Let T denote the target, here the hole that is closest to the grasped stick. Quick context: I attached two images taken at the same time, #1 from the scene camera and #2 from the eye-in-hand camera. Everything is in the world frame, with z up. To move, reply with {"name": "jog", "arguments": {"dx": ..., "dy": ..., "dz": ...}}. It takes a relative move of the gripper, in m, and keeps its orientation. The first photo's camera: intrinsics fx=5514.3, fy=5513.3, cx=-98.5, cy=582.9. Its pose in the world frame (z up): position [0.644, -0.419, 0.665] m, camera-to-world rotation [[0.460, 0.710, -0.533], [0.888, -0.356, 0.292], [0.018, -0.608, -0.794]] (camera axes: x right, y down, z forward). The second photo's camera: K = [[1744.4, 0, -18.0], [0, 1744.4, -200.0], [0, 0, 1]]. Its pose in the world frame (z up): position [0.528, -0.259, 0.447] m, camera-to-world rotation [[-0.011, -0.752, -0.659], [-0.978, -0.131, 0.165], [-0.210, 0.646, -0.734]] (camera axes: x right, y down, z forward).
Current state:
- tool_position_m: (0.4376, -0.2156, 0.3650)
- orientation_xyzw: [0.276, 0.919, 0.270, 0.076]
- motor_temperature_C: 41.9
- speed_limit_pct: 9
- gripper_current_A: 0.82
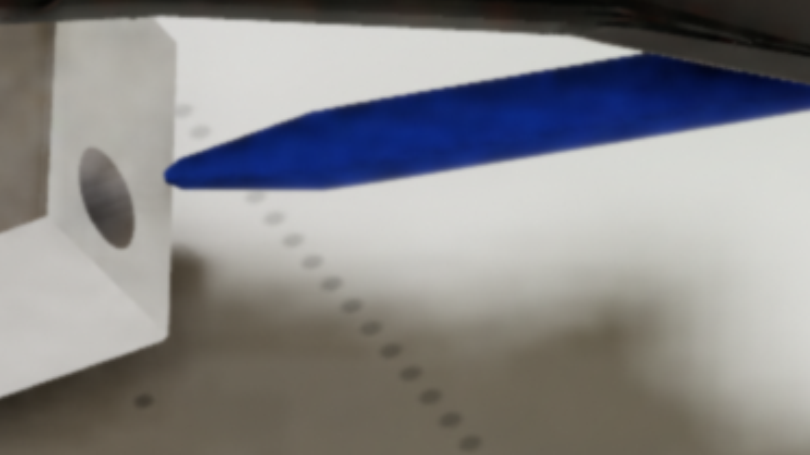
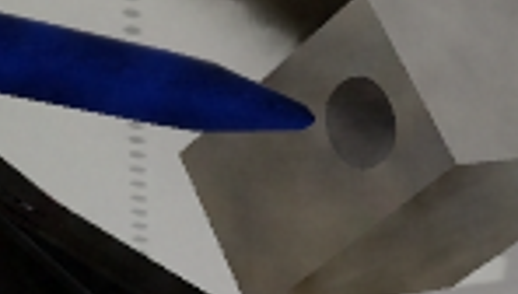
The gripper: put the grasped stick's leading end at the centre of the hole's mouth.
{"name": "jog", "arguments": {"dx": -0.0014, "dy": -0.0044, "dz": -0.0016}}
